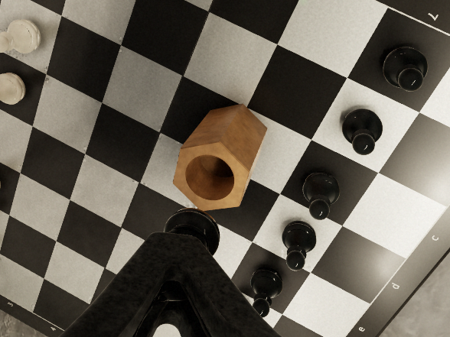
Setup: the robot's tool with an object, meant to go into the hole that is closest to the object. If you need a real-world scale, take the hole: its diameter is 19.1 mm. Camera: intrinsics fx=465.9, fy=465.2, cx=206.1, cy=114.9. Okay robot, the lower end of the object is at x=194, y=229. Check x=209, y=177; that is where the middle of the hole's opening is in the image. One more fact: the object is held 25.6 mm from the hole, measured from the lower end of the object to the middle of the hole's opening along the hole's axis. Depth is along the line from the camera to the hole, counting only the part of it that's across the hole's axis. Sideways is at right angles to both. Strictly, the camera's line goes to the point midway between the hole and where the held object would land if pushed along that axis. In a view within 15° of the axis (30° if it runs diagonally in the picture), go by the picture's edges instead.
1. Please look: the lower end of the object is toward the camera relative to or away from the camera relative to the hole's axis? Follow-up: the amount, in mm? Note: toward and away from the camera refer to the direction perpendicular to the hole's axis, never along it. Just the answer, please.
4 mm away

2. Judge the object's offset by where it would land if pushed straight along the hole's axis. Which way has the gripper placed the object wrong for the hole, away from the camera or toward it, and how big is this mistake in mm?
Away from the camera, 4 mm.

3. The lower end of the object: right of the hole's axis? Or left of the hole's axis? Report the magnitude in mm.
4 mm right

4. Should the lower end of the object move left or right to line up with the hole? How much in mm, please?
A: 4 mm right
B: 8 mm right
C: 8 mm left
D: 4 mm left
D

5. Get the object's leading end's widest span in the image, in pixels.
54

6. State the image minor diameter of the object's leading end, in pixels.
43

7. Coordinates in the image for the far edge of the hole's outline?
x=199, y=196

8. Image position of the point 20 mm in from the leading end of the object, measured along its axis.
x=175, y=268

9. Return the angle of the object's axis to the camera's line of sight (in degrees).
38

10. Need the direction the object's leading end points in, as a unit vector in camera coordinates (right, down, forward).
[0.26, -0.35, 0.90]

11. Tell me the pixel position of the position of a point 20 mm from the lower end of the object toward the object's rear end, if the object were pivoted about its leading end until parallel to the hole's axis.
x=174, y=268

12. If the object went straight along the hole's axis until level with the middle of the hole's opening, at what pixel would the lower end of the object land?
x=214, y=191
